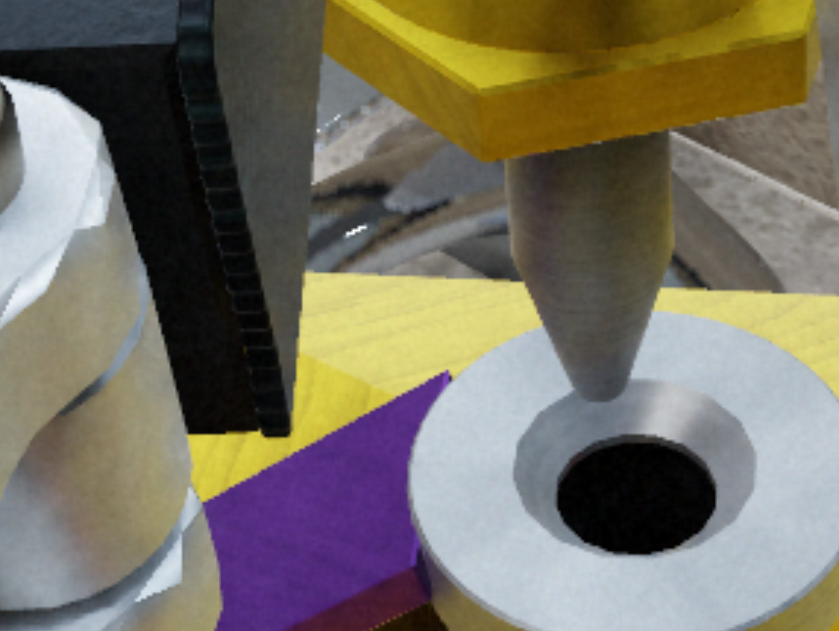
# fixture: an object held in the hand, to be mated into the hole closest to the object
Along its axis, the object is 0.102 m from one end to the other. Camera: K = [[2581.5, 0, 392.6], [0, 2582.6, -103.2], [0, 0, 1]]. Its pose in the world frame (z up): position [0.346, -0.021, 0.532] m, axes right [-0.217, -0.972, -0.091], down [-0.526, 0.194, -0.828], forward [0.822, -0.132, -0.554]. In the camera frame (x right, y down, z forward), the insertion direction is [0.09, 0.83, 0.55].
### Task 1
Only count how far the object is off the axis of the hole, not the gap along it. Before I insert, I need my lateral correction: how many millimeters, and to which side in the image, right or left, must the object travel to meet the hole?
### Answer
2 mm, right
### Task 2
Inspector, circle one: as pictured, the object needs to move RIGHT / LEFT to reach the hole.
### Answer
Right
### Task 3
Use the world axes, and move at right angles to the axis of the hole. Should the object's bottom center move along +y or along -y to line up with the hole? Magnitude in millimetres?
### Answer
-y, 2 mm
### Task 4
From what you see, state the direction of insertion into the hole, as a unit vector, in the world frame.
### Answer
[0.00, 0.00, -1.00]
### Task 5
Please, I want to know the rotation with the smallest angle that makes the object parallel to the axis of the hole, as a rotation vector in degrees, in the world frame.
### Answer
[0, 1, 0]
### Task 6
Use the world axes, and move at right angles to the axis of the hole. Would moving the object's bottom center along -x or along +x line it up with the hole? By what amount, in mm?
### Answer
-x, 1 mm
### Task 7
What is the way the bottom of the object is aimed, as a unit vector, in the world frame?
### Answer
[0.02, 0.00, -1.00]
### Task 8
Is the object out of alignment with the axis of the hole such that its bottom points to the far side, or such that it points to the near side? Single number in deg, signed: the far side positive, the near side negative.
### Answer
1
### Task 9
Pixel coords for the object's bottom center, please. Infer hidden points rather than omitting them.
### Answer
(599, 381)
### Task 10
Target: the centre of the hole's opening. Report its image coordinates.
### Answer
(634, 465)
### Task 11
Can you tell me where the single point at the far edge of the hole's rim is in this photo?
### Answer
(628, 385)
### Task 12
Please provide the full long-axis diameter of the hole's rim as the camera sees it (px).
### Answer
223 px
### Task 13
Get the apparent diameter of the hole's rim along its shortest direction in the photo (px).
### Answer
165 px
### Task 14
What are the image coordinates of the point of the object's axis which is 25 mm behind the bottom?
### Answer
(583, 80)
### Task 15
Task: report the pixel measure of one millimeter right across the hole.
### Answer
15.3
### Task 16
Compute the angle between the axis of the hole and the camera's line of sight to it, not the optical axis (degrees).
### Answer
44 degrees
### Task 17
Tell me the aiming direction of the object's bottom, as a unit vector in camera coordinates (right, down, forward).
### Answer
[0.08, 0.81, 0.57]
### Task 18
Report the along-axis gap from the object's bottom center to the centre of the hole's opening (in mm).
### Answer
8 mm
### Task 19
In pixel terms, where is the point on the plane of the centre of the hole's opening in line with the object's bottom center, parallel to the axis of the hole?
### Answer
(604, 464)
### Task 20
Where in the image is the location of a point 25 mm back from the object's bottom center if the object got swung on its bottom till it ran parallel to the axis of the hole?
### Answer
(579, 73)
